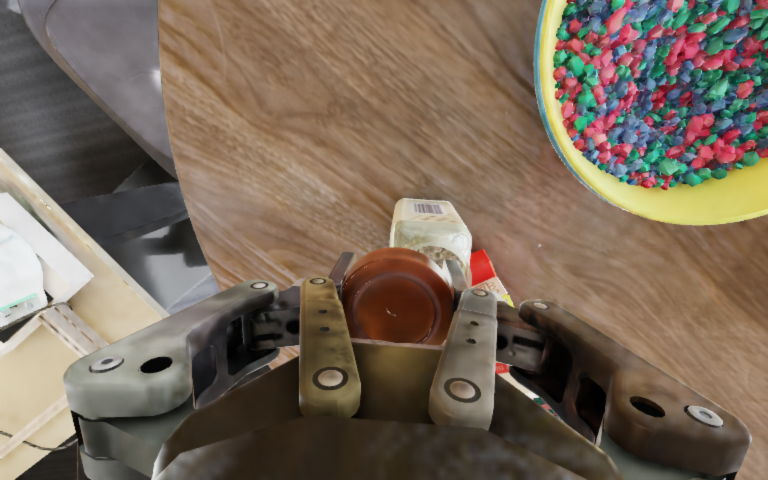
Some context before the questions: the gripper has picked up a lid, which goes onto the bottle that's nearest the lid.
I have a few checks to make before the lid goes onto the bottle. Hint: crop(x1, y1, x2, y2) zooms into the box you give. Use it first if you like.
crop(290, 170, 560, 440)
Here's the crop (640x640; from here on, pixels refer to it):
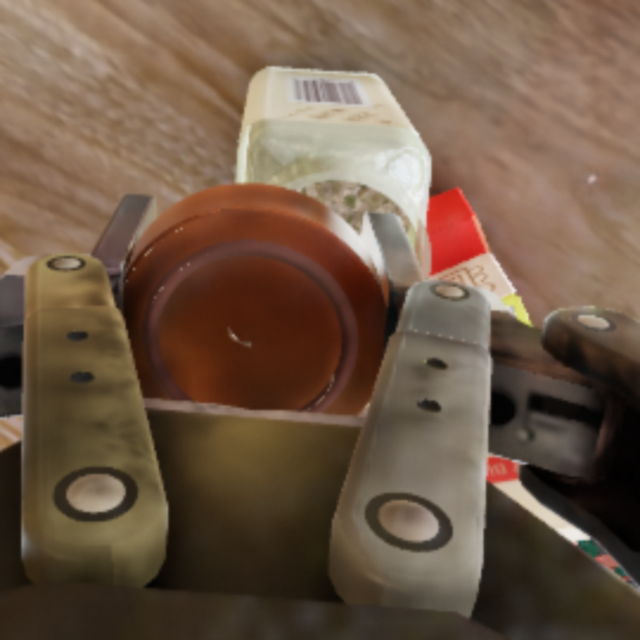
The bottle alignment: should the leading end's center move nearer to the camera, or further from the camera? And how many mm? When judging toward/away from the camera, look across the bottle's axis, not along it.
Further, 3.0 mm
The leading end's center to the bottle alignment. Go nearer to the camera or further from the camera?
Further
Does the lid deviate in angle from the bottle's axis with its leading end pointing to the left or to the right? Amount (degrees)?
Left, 1°
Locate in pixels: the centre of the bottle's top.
(334, 262)
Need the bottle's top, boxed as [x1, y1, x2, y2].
[238, 171, 430, 348]
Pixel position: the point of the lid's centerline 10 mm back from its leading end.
(250, 334)
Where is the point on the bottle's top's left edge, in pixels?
(237, 266)
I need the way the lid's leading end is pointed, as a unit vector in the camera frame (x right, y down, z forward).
[0.05, -0.29, 0.95]
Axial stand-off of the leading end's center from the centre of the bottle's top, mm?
24.3 mm
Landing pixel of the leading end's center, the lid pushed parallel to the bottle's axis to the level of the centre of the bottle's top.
(255, 251)
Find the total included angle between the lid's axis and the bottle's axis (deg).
1°
